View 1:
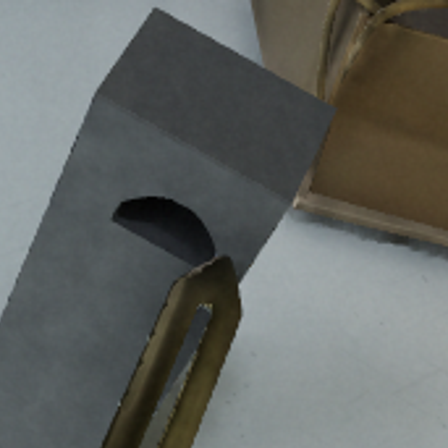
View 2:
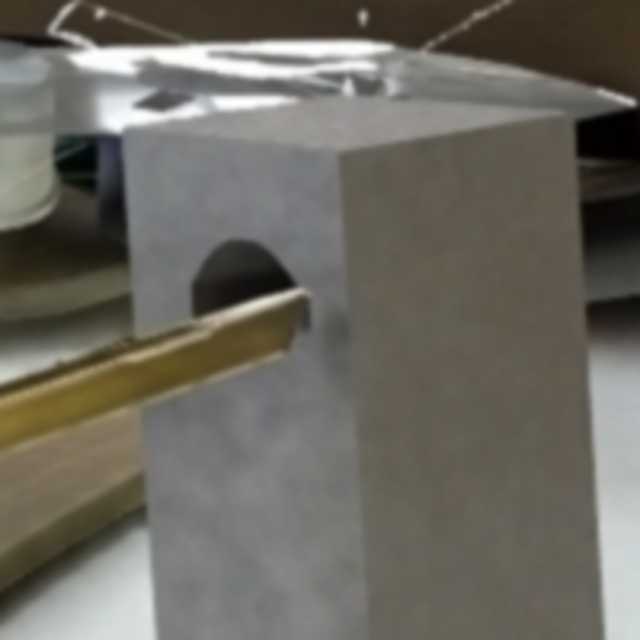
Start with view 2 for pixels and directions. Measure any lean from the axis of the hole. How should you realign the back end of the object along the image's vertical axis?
Tilt it up

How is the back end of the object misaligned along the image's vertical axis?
Tilted down

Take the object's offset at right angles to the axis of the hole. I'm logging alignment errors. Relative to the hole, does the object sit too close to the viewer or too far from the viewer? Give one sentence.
It sits too close to the viewer.

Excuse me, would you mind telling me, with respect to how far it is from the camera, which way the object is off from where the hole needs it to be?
Too near the camera

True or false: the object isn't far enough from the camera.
True

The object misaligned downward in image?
Yes

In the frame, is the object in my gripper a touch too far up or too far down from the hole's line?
down

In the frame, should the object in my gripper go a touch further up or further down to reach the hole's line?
up
